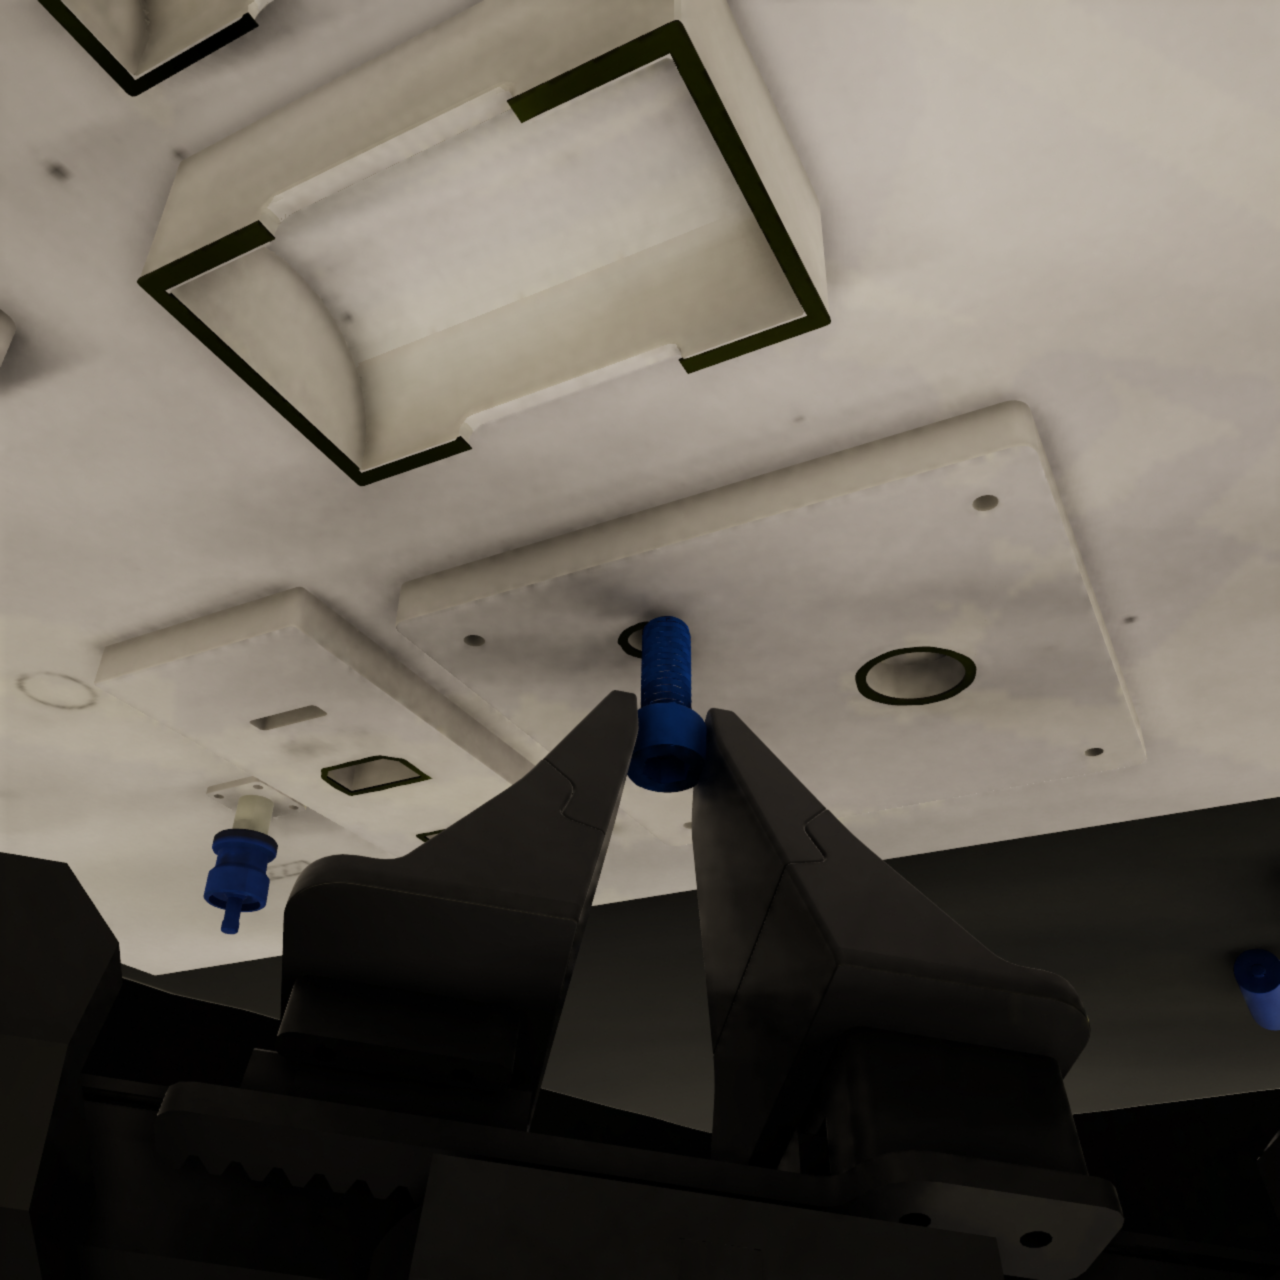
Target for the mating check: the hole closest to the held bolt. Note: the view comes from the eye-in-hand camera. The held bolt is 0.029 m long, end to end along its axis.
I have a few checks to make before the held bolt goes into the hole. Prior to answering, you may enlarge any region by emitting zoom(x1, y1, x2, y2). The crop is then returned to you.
zoom(450, 510, 770, 830)
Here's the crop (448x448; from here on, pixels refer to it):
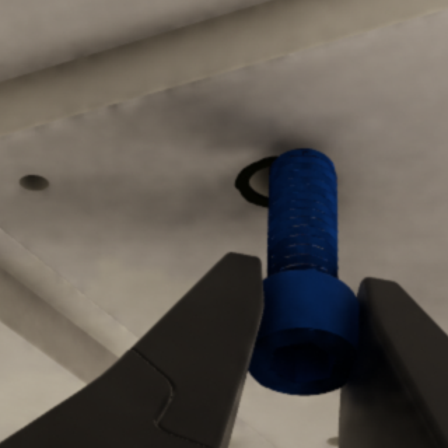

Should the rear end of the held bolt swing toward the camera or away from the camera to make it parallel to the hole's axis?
away

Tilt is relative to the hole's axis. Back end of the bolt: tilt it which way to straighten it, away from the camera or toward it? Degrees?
Away from the camera, 11°

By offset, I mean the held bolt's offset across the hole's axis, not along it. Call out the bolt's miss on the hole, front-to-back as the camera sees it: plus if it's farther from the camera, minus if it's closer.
-8 mm

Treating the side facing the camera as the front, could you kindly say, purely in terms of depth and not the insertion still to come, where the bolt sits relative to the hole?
In front of it
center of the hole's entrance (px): (284, 183)
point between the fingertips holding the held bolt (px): (315, 291)
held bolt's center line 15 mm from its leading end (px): (302, 267)
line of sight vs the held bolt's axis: 47°
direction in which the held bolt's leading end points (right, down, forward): [0.02, -0.73, 0.68]
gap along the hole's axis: 4 mm
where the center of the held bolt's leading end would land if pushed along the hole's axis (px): (303, 147)
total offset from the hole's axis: 9 mm
